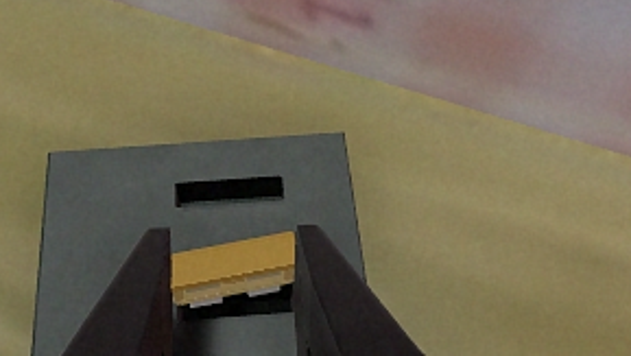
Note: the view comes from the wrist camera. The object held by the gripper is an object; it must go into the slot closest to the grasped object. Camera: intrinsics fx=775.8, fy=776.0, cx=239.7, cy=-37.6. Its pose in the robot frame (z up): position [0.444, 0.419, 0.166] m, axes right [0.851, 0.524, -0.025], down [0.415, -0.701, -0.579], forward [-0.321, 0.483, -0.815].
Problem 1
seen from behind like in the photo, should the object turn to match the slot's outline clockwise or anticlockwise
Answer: clockwise

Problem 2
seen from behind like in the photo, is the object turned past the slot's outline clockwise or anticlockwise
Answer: anticlockwise

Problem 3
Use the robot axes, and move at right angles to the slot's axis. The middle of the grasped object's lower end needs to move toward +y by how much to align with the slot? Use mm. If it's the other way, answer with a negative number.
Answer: 0.5

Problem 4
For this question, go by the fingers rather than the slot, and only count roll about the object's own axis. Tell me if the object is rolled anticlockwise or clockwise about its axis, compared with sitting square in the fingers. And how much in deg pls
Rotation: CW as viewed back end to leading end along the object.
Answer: anticlockwise, 9°

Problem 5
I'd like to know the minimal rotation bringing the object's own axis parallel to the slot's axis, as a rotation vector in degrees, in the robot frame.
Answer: [3, 2, 0]

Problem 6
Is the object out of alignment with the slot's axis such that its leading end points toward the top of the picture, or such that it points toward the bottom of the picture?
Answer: down

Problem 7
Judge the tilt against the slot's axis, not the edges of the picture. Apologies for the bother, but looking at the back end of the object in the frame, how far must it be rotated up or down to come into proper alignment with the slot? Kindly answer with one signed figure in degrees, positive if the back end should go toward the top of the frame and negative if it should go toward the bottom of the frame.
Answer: -3°

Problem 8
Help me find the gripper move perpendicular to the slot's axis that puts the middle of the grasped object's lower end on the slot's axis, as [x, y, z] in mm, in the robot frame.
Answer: [-0.5, 0.5, 0.0]

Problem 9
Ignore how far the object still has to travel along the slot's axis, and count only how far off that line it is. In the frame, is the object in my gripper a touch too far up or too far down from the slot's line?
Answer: down

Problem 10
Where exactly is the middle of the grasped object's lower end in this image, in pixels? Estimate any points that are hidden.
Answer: (235, 297)

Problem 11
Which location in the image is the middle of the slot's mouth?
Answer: (235, 302)

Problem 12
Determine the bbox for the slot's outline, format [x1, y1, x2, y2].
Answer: [176, 283, 295, 320]

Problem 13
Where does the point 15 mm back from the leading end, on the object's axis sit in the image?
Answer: (231, 266)

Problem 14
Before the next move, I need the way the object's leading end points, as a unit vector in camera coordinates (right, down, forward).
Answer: [0.03, 0.63, 0.78]

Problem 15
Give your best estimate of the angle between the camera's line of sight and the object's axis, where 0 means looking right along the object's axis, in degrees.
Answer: 15°

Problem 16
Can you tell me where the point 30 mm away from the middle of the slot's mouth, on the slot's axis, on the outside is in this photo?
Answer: (228, 250)

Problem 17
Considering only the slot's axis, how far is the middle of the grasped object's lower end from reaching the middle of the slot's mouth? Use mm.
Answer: Hard to tell from nearly end-on: about 0 to 13 mm. A side view would settle it.

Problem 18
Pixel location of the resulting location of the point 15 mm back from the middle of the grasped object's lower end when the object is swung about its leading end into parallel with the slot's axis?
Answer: (232, 272)

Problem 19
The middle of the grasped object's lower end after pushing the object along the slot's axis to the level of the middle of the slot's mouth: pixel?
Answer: (236, 306)
